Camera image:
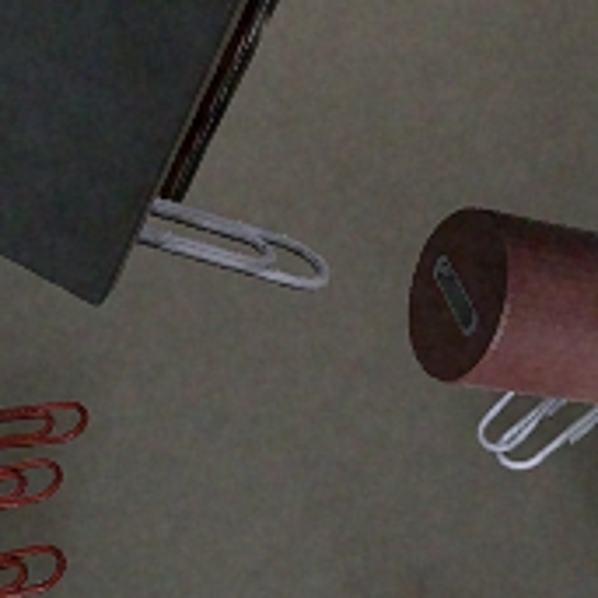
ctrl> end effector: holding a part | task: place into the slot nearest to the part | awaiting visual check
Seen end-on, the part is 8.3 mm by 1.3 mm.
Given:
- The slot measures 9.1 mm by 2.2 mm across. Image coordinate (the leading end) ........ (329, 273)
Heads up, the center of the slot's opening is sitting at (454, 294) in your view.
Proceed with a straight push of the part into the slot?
No. Swing the part's rear end 6.1° toward the bottom of the picture and 3.8° toward the viewer, pivoting on its leading end. Twist it 3.2° clockwise, as seen from its rear end. Then slide it straight in.

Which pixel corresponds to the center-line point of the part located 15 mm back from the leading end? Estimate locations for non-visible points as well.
(182, 230)

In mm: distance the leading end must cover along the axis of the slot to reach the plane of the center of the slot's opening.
14 mm

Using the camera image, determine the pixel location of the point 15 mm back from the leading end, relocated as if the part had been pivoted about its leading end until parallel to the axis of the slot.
(182, 248)

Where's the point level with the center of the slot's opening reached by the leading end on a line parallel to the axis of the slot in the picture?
(456, 295)

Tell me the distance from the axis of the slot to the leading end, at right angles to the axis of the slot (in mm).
0 mm
